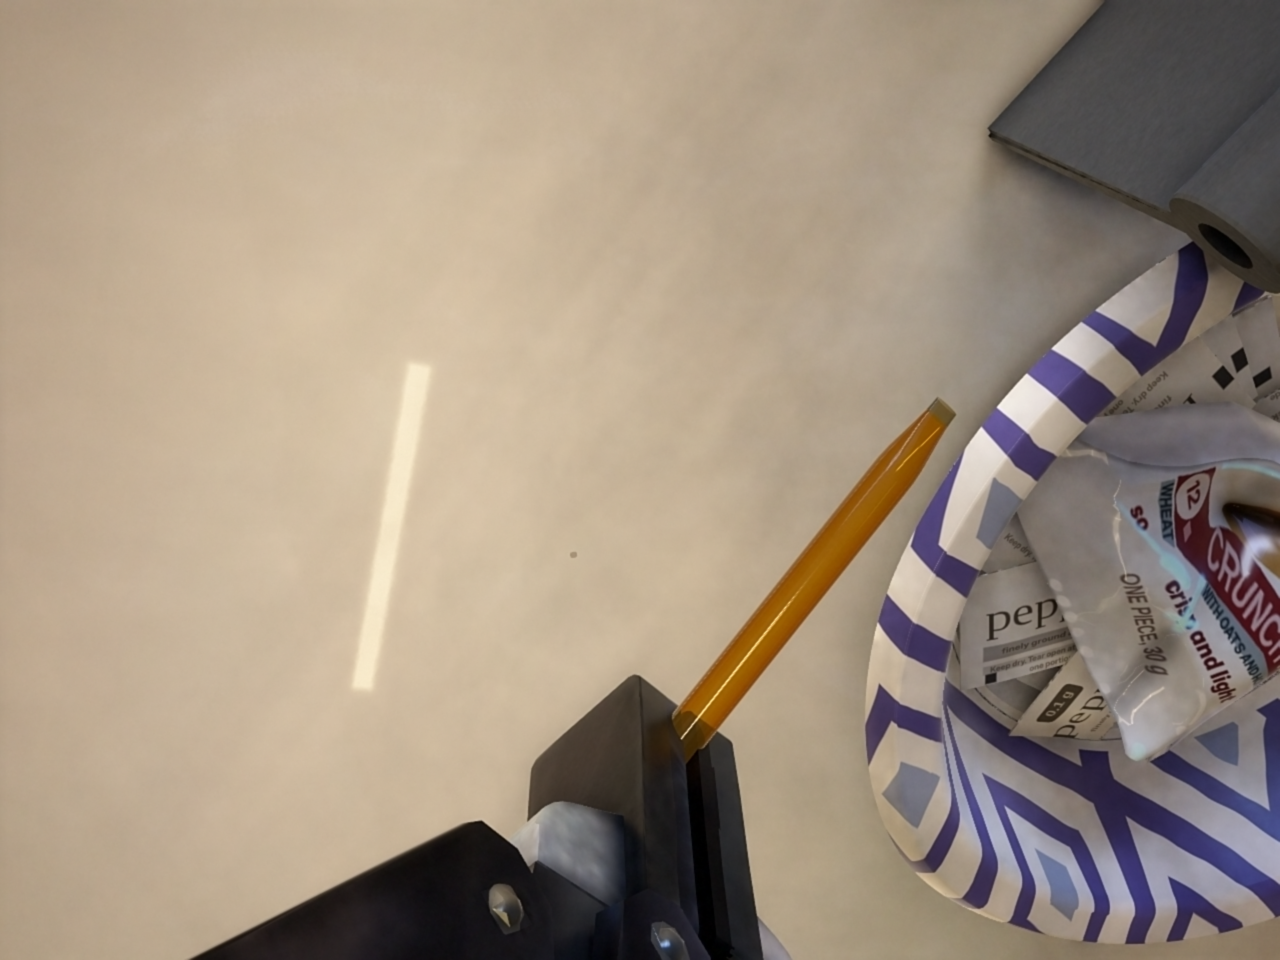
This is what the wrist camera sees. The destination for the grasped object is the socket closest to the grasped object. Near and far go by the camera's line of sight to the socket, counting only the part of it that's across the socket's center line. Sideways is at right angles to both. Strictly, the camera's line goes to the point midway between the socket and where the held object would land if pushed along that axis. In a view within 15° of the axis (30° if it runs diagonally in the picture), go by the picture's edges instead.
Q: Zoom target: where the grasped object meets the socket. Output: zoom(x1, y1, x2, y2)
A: zoom(550, 0, 1280, 730)
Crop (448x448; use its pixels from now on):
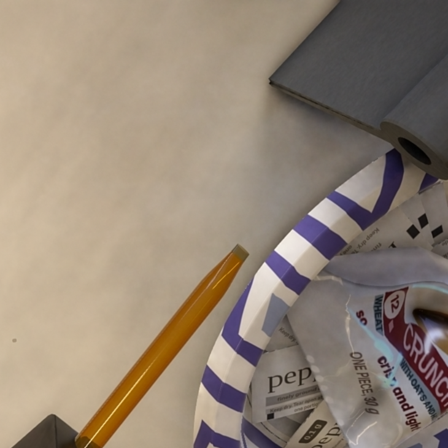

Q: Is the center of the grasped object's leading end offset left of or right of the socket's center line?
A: Left

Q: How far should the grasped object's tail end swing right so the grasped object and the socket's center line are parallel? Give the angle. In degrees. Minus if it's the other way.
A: -6

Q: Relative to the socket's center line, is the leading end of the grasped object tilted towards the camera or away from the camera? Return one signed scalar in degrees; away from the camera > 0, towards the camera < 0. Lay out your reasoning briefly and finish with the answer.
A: If it were straight, the grasped object would be seen about 89° from end-on
It's seen about 78° from end-on
Its tail end leans 89 - 78 = 11° towards the camera, so its leading end points away from the camera
Answer: 11

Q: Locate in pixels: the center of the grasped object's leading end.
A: (243, 249)

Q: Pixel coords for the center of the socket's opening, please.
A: (414, 151)

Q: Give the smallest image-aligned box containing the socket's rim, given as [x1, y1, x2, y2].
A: [397, 137, 431, 164]

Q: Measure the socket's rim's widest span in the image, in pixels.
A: 42 px

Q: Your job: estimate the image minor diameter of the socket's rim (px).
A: 11 px

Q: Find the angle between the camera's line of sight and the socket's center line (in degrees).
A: 76°

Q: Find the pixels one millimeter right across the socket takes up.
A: 5.4

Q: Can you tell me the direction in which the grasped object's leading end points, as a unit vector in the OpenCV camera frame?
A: [0.62, -0.78, 0.00]

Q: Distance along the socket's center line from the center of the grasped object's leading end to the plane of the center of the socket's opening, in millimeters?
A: 34.6 mm

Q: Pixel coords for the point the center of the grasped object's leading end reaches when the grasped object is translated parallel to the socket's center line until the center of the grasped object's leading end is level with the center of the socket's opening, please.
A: (372, 117)

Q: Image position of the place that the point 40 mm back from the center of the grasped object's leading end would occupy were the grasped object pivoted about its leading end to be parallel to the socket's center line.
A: (110, 385)
